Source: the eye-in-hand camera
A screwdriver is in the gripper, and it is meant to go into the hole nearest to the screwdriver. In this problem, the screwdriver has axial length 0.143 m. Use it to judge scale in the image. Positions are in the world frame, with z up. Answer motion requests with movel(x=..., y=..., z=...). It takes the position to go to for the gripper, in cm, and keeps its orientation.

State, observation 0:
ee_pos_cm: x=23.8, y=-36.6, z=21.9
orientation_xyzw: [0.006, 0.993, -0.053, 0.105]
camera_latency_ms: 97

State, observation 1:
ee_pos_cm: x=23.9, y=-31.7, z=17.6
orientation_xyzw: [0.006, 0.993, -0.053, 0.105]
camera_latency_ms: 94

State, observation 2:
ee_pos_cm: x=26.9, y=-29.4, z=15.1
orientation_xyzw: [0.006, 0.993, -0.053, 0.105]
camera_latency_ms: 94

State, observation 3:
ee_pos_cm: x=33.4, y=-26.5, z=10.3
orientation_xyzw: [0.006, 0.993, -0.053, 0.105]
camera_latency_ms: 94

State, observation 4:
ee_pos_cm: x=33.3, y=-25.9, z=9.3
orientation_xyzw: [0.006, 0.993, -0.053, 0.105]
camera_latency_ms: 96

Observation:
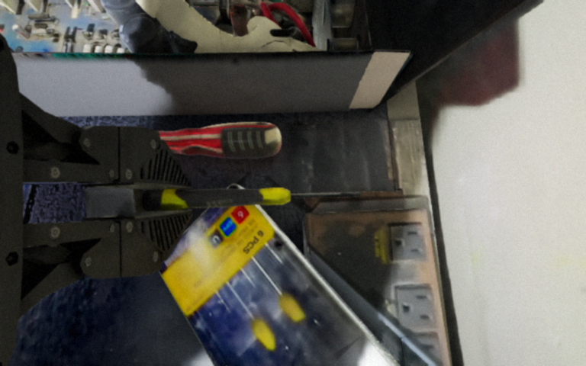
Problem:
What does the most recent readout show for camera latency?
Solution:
96 ms
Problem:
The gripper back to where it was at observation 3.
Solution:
movel(x=33.4, y=-26.5, z=10.3)
